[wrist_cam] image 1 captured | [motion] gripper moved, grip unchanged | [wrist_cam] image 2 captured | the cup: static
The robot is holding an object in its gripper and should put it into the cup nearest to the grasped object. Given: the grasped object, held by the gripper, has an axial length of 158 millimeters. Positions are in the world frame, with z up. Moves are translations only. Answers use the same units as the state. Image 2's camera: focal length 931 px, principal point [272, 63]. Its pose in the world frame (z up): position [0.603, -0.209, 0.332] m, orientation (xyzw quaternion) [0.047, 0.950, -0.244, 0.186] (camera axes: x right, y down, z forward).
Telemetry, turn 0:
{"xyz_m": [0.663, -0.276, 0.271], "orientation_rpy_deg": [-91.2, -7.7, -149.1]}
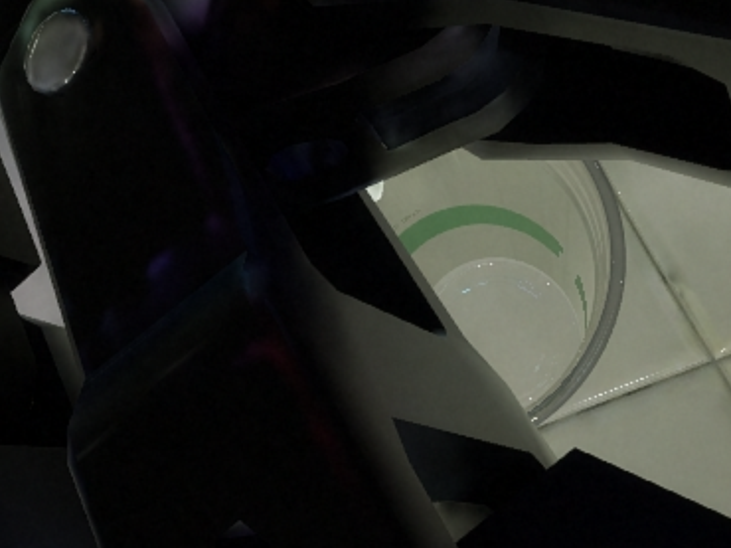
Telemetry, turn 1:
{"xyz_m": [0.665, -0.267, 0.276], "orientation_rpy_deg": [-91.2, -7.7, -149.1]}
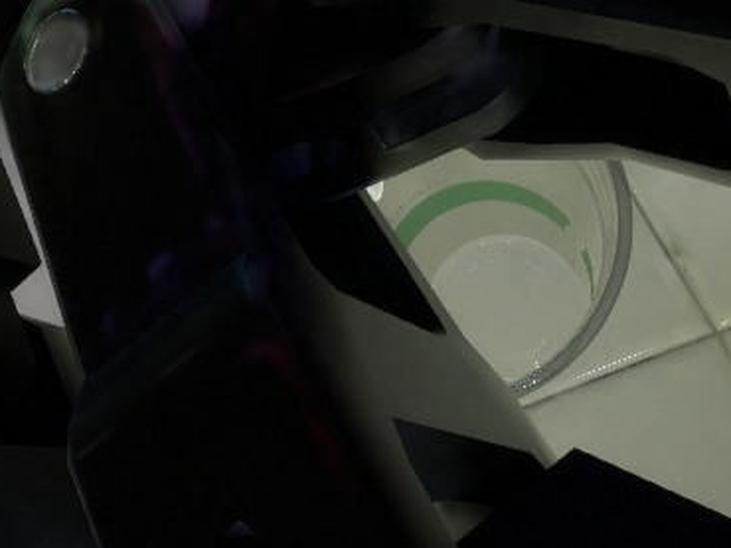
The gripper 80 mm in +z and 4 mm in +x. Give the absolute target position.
[0.669, -0.267, 0.356]
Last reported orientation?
[-91.2, -7.7, -149.1]
